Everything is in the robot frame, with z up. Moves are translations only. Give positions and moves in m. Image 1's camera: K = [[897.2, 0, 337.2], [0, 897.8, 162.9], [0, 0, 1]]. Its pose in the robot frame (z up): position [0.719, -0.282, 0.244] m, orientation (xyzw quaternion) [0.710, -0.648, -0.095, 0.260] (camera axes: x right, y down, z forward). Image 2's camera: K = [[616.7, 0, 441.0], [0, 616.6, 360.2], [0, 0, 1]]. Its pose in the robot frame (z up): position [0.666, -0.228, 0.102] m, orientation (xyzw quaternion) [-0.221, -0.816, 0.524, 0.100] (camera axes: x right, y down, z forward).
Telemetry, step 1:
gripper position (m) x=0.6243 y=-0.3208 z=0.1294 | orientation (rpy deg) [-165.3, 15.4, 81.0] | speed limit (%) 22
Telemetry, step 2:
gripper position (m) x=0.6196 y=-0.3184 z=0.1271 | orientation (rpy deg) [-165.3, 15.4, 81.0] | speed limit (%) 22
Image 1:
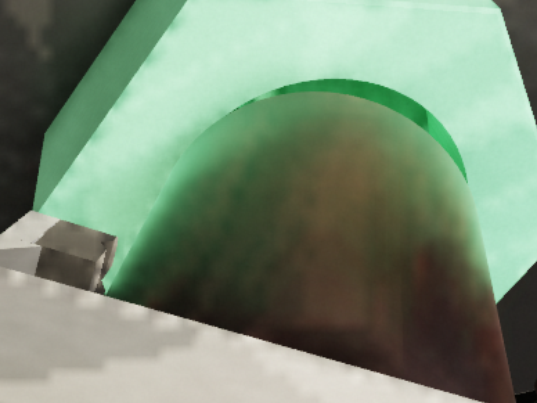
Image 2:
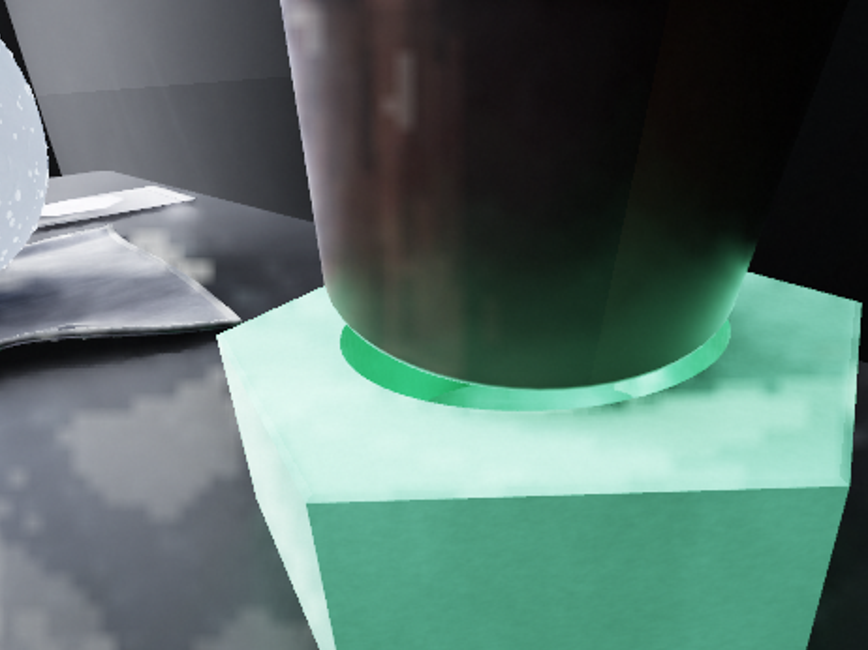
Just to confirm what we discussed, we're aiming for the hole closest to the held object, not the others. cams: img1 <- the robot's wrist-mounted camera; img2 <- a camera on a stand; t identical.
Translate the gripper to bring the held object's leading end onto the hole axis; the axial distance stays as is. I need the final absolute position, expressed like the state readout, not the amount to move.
x=0.6163 y=-0.3225 z=0.1271
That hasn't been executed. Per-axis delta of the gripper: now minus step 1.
x=-0.0047 y=0.0024 z=-0.0023
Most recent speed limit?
22%
